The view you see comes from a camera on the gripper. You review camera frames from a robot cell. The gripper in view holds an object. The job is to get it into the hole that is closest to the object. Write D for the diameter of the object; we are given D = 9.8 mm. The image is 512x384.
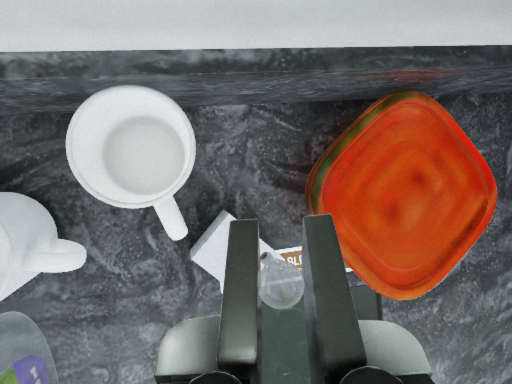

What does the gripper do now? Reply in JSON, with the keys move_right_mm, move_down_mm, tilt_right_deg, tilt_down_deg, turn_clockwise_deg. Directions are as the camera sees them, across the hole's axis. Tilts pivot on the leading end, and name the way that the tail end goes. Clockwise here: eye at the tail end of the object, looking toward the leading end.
{"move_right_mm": 0.1, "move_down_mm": -0.2, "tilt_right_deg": 14, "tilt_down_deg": 12, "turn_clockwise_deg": 0}
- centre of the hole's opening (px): (266, 258)
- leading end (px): (272, 263)
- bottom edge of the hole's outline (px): (266, 265)
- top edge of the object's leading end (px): (272, 257)
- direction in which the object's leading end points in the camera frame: [0.04, 0.18, 0.98]
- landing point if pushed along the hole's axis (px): (266, 258)
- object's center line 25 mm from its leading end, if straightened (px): (281, 271)
